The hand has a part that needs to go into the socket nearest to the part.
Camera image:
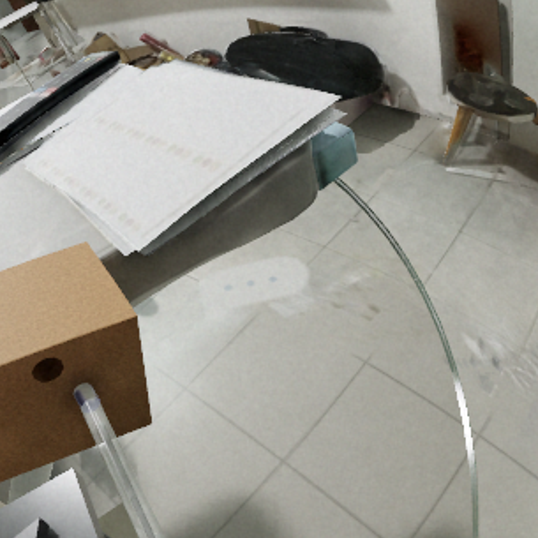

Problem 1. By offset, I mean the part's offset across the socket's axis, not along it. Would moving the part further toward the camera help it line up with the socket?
Yes
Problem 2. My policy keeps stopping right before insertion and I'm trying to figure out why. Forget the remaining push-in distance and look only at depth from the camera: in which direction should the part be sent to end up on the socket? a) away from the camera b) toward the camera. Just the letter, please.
b
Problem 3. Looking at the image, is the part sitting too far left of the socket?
No
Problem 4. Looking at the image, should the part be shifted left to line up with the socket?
Yes
